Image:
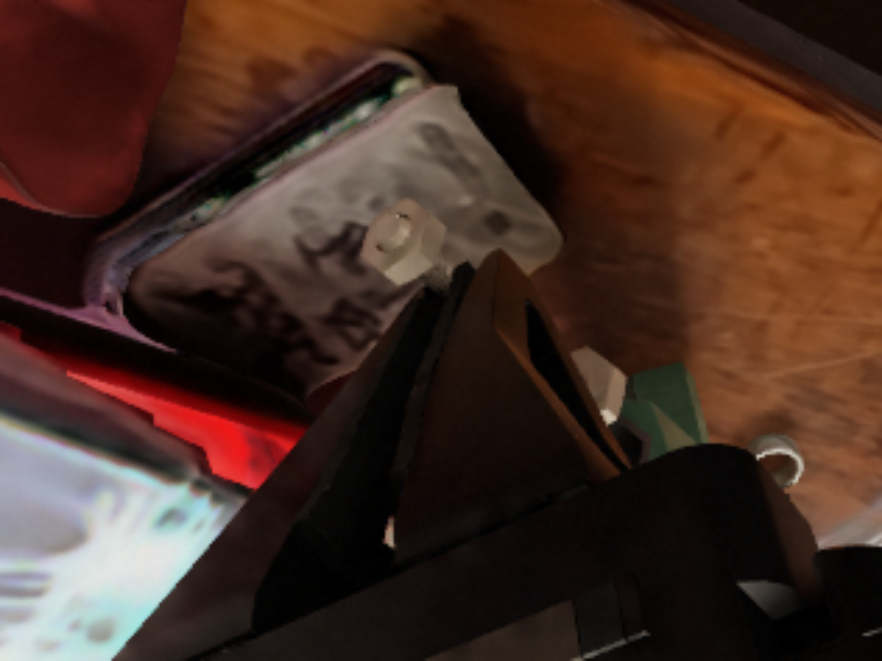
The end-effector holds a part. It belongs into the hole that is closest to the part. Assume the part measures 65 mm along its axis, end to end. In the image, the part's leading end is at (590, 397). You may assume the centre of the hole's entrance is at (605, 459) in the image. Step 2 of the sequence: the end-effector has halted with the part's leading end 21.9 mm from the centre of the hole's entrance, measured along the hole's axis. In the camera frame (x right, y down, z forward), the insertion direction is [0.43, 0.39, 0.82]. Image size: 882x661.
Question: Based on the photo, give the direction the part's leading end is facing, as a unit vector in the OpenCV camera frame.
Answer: [0.49, 0.44, 0.75]
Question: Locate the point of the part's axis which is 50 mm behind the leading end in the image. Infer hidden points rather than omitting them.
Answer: (446, 277)
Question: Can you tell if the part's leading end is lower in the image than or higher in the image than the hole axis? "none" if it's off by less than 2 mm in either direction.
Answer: Higher
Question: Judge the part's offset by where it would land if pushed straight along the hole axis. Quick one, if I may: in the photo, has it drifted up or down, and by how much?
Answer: Up, 5.5 mm
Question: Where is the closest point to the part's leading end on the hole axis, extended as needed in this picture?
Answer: (562, 429)
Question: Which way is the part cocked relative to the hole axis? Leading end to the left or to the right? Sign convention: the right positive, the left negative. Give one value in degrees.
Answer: 4
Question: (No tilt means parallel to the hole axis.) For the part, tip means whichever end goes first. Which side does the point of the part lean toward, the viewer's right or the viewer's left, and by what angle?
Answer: The viewer's right, 4°
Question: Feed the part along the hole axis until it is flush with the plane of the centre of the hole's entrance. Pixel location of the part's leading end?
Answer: (630, 430)
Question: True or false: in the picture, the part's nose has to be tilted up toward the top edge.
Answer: True
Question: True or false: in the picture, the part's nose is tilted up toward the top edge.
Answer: False
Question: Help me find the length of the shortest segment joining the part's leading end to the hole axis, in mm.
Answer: 8.2 mm
